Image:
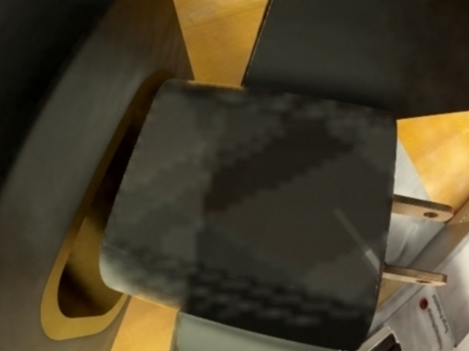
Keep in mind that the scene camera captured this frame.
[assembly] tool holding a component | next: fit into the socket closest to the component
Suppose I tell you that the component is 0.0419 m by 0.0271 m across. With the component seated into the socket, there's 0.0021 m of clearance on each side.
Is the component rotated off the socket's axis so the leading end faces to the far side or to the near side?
Far side
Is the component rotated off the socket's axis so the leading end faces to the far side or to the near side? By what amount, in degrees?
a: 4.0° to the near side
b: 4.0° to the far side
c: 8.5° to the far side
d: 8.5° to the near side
b
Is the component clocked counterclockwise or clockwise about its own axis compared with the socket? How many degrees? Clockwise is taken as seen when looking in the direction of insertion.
1.1° clockwise
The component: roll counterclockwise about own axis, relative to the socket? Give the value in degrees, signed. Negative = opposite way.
-1.1
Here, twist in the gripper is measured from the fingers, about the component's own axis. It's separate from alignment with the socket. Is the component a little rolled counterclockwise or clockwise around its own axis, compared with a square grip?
Clockwise
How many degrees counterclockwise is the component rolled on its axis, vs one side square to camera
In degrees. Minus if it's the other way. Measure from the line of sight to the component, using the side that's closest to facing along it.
-15.0
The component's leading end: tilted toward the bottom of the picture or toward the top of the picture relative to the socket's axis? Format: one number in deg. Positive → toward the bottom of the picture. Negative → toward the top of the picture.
+6.7
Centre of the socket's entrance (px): (129, 213)
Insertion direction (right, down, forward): [-0.93, -0.31, 0.19]
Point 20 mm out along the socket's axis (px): (221, 248)
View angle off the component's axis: 65.5°
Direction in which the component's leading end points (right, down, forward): [-0.95, -0.19, 0.24]
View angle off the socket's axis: 66.2°
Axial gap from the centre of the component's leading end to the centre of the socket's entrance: 4 mm
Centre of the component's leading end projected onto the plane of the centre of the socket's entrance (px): (139, 182)
